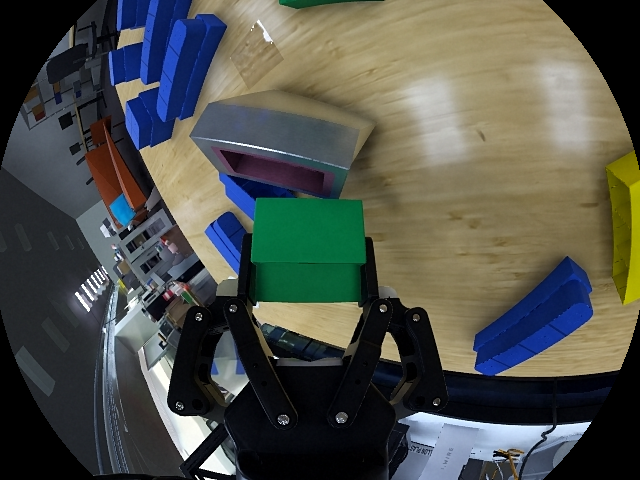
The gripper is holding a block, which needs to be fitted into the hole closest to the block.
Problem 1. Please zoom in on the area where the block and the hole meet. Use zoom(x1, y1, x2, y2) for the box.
zoom(170, 90, 490, 410)
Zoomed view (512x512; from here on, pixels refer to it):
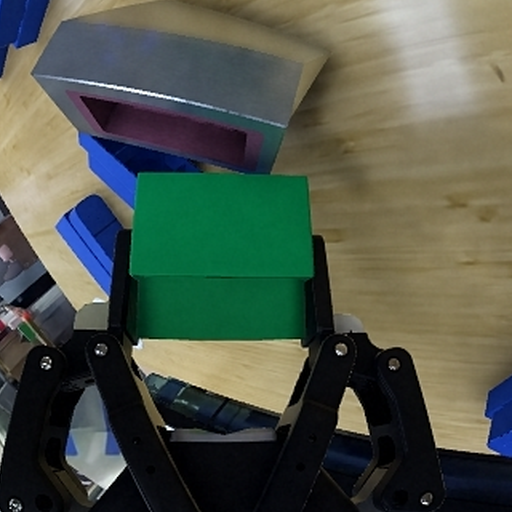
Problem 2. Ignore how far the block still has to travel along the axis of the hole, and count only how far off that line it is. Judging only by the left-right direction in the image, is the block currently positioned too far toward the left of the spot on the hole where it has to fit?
No
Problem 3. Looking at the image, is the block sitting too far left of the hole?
No
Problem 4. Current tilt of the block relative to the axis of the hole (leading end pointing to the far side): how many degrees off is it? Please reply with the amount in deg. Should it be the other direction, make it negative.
10
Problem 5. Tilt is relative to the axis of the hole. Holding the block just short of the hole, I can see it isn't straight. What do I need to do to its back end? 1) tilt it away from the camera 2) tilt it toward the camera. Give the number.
1
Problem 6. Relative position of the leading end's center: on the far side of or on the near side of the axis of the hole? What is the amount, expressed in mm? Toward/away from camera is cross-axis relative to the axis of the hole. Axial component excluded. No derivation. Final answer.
far side, 9.1 mm
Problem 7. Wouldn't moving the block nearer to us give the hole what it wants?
Yes
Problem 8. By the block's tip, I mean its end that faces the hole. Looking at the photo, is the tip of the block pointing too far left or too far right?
It's pointing too far left.
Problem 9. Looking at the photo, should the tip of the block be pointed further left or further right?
It should be pointed further right.
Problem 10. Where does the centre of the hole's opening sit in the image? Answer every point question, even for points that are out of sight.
[164, 130]
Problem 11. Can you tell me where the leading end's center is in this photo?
[221, 190]
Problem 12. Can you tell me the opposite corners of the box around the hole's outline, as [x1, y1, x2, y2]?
[78, 95, 247, 166]
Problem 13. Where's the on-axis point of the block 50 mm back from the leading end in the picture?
[221, 317]
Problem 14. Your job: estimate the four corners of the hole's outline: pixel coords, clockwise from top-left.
[78, 95], [247, 132], [242, 166], [103, 131]
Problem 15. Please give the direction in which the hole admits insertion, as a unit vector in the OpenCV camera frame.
[0.27, -0.95, 0.16]
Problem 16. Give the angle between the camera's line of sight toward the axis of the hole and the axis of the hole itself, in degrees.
68°
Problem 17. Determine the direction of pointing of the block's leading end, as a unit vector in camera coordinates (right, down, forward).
[-0.01, -0.96, 0.27]
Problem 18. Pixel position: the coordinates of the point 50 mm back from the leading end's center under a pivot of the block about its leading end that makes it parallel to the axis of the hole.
[185, 312]
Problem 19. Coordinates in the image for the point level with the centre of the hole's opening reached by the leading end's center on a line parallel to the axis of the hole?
[230, 161]
